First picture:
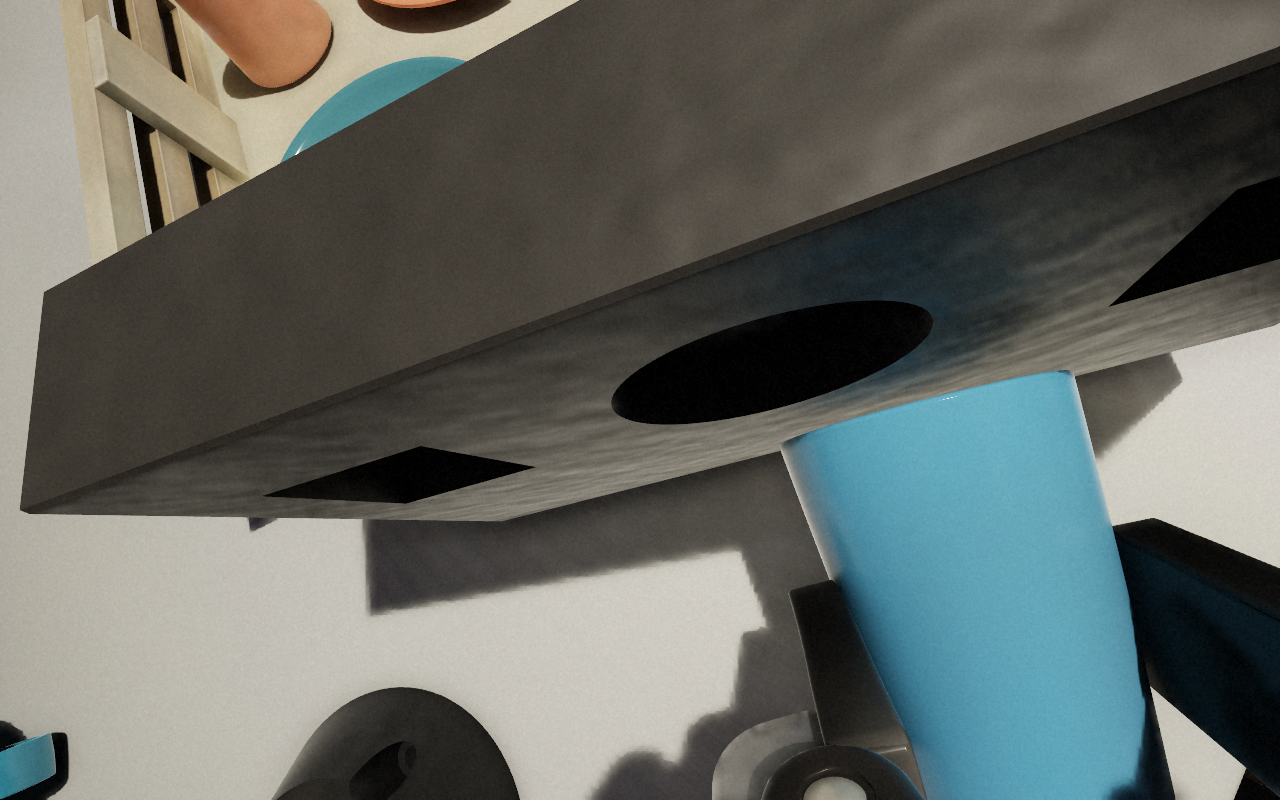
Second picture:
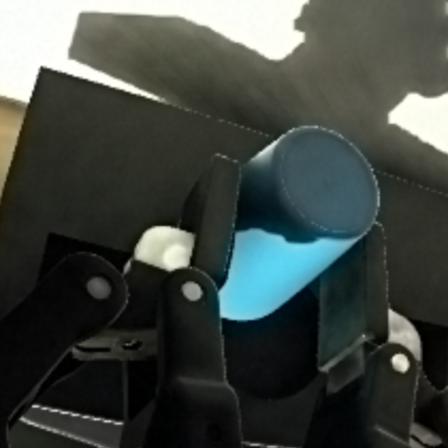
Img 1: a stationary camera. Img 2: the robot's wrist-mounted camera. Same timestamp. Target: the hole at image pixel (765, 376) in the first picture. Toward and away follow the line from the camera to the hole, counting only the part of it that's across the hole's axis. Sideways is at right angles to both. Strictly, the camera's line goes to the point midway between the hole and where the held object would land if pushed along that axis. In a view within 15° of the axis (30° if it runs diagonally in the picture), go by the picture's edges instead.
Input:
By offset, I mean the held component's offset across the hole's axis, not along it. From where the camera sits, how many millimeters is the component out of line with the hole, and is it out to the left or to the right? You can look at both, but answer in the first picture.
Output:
17.4 mm, to the right

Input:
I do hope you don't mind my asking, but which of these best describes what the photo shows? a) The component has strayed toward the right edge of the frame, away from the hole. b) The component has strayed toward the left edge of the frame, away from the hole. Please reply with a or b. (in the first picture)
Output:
a

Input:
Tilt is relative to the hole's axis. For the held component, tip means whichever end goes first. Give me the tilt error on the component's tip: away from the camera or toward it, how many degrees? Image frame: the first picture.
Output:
Toward the camera, 5.8°

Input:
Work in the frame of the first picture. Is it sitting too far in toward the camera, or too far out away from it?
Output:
Too far out away from it
